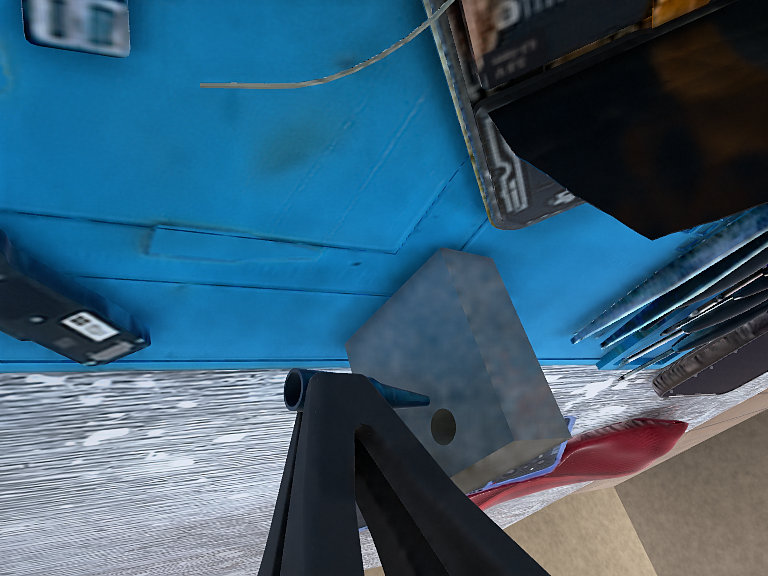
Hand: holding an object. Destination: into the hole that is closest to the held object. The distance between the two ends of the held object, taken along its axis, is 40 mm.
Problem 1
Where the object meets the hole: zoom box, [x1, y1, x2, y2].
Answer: [330, 350, 480, 500]
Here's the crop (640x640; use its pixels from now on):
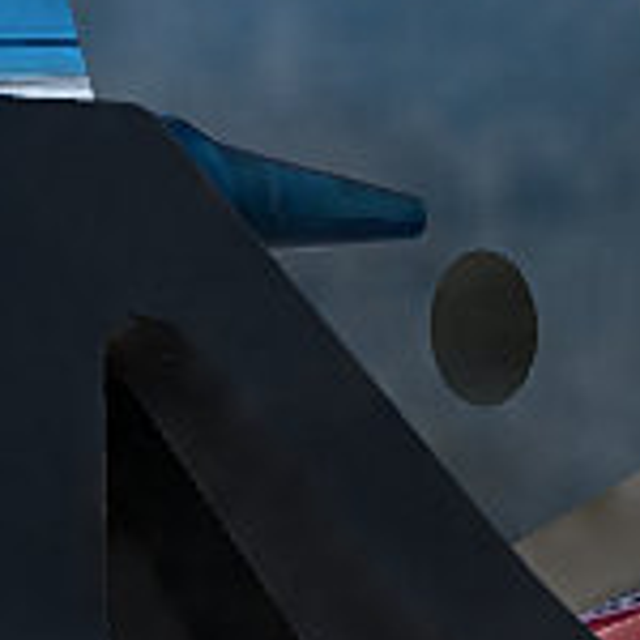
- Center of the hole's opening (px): (482, 328)
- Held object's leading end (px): (417, 218)
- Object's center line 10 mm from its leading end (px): (289, 206)
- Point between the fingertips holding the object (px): (5, 165)
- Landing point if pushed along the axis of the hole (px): (434, 218)
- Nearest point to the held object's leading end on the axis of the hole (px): (466, 328)
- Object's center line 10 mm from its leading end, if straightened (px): (292, 218)
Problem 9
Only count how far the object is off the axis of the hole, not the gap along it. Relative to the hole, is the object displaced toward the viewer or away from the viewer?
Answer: Away from the viewer
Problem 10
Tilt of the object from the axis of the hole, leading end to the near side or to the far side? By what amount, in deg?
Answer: Near side, 2°
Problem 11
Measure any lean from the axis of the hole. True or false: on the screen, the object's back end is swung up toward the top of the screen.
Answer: True
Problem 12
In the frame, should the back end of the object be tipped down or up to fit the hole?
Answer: down
